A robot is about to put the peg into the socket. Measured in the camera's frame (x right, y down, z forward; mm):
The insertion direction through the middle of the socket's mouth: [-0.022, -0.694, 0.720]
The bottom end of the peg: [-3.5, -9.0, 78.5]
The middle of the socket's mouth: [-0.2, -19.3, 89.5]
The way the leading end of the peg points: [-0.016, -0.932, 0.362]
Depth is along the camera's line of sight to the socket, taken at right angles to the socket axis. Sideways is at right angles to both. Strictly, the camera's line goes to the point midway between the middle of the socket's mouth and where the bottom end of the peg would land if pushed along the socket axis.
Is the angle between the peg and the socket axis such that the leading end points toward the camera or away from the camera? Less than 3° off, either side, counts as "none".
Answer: Toward
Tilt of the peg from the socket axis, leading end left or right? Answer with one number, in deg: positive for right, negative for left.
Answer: 0
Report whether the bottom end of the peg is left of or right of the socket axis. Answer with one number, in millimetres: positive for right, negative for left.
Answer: -3.6
